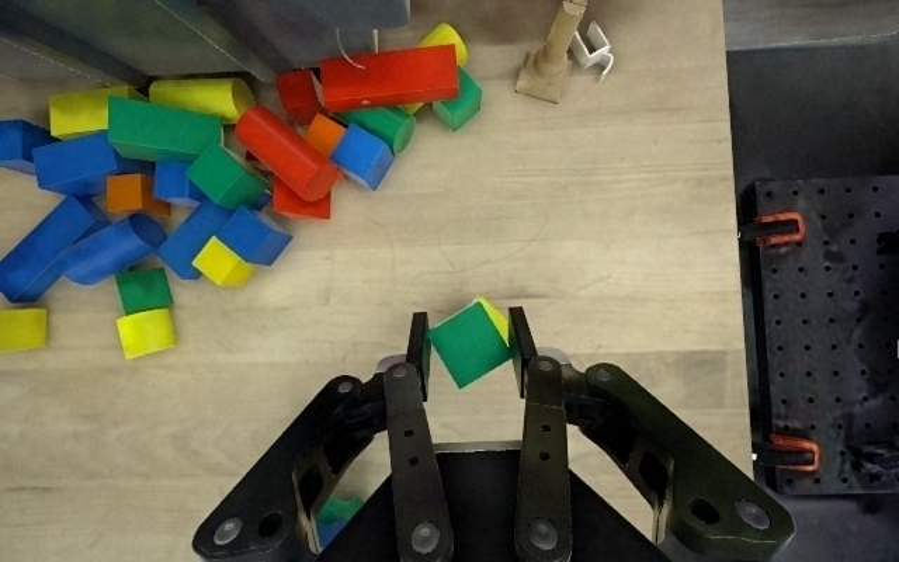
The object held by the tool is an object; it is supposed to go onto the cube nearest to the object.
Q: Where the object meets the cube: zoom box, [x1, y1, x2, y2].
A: [370, 270, 540, 440]
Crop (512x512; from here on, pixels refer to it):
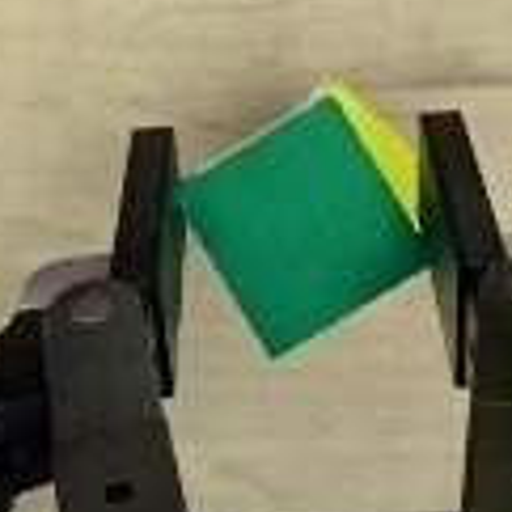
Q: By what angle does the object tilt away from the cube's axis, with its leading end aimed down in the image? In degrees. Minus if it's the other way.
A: 0
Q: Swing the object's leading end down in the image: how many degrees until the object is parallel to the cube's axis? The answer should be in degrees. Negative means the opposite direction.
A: 0
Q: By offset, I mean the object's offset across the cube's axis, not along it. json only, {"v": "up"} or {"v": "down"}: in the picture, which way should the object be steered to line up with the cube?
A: {"v": "up"}
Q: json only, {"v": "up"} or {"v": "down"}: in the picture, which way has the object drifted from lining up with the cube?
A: {"v": "down"}
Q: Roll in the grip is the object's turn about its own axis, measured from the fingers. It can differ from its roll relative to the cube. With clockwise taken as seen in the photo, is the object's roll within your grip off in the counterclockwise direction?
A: Yes
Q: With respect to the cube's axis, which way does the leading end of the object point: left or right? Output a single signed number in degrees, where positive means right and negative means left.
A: 0
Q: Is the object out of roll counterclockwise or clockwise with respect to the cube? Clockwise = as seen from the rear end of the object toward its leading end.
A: clockwise
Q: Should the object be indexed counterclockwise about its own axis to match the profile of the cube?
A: yes
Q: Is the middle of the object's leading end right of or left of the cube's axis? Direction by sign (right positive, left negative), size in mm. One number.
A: -8.6
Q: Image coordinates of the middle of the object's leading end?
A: (300, 203)
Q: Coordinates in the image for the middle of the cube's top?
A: (344, 186)
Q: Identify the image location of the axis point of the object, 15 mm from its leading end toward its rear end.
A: (301, 214)
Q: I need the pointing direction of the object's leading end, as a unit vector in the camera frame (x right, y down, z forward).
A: [0.04, 0.04, 1.00]
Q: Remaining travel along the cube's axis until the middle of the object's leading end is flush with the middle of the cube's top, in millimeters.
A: Hard to tell when looking along the axis: probably 0 to 21 mm. A look from the side would help.
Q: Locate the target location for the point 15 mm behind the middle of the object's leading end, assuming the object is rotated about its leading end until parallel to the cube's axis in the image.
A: (302, 214)
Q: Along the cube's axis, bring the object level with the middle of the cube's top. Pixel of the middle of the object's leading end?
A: (298, 194)
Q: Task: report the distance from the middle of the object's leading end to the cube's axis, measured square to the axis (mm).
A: 8.8
